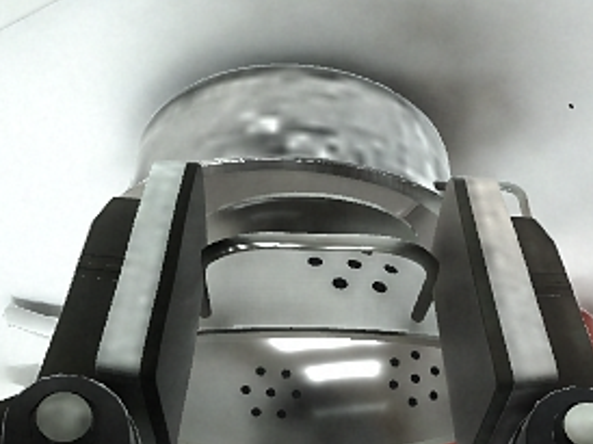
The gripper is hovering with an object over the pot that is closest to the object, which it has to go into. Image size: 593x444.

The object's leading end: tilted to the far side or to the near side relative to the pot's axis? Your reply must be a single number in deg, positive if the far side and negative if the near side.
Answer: -1.5

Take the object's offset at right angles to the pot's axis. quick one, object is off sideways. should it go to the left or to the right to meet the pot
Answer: to the left

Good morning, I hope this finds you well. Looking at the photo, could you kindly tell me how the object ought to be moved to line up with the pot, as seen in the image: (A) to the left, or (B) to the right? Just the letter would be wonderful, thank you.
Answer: A

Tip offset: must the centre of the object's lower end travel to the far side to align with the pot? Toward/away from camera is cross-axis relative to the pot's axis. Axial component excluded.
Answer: Yes

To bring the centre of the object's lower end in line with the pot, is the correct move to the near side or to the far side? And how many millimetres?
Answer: 16.5 mm to the far side

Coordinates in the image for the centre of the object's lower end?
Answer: (303, 255)

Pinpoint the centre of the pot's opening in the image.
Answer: (288, 273)

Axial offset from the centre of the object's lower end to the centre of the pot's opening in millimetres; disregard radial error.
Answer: 3.7 mm

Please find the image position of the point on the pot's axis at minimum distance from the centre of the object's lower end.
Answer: (288, 285)

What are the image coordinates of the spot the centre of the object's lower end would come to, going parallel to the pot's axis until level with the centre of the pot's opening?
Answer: (303, 242)
